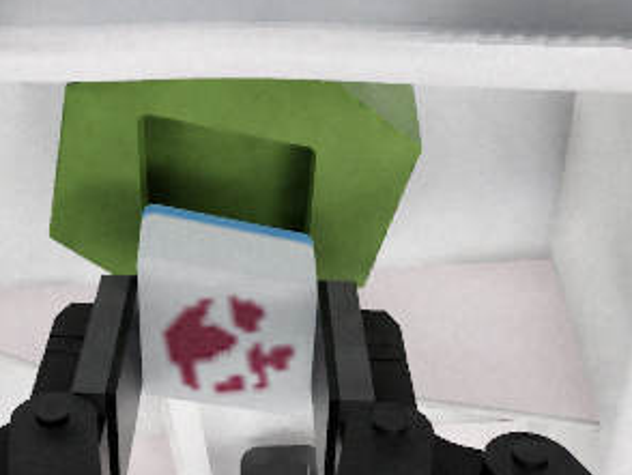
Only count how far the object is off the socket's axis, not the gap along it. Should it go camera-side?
Yes.

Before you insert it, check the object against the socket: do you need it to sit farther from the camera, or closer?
Closer

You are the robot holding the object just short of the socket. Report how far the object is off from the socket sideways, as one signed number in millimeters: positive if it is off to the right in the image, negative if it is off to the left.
+0.8 mm

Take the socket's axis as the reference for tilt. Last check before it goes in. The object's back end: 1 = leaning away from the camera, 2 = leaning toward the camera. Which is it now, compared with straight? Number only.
2
